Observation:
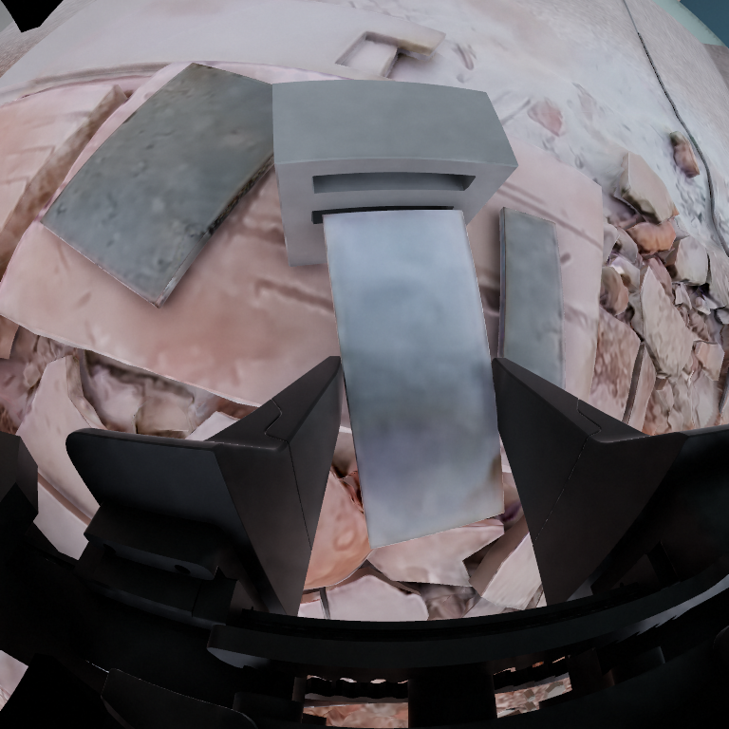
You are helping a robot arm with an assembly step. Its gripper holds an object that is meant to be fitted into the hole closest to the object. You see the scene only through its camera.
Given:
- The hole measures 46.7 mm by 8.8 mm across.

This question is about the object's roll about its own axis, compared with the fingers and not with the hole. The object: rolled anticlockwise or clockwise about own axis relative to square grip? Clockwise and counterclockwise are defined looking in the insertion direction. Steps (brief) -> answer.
Across its leading end, its midline runs from (322, 219) to (458, 212)
Square in the fingers, that would run from (323, 223) to (460, 208)
So it's rolled about 8° clockwise
Final answer: Clockwise
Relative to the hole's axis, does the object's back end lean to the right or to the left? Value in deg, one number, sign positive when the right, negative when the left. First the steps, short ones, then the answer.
Leading end at (393, 214)
50 mm back along its center line: (419, 368)
If it were straight, that would be at (420, 368)
The difference has a component of 1.7 px to the left
At about 3.43 px/mm, that's 1.7 / 3.43 = 0.5 mm
Its back end leans asin(0.5 / 50) = 1° that way, so its leading end points to the right
Final answer: -1
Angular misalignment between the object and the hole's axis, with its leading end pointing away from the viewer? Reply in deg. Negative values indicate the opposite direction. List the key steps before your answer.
If it were straight, the object would be seen about 61° from end-on
It's seen about 63° from end-on
Its back end leans 63 - 61 = 2° away from the viewer, so its leading end points toward the viewer
Final answer: -2
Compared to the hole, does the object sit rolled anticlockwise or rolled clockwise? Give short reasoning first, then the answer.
Across its leading end, its midline runs from (322, 219) to (458, 212)
Matched to the hole, that would run from (322, 217) to (457, 213)
So it's rolled about 3° anticlockwise
Final answer: Anticlockwise
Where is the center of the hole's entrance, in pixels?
(383, 213)
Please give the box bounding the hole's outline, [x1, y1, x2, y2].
[311, 205, 454, 224]
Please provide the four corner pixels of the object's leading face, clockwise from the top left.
(322, 213), (462, 207), (454, 217), (322, 224)
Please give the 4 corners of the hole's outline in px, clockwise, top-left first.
(311, 210), (454, 205), (445, 218), (311, 224)
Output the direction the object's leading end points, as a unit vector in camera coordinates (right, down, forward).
[-0.14, -0.99, 0.07]
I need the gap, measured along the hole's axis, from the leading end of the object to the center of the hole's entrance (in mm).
0.9 mm
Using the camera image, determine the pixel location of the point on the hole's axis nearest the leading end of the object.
(384, 215)
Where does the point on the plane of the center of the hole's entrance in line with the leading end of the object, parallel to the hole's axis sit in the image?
(392, 211)
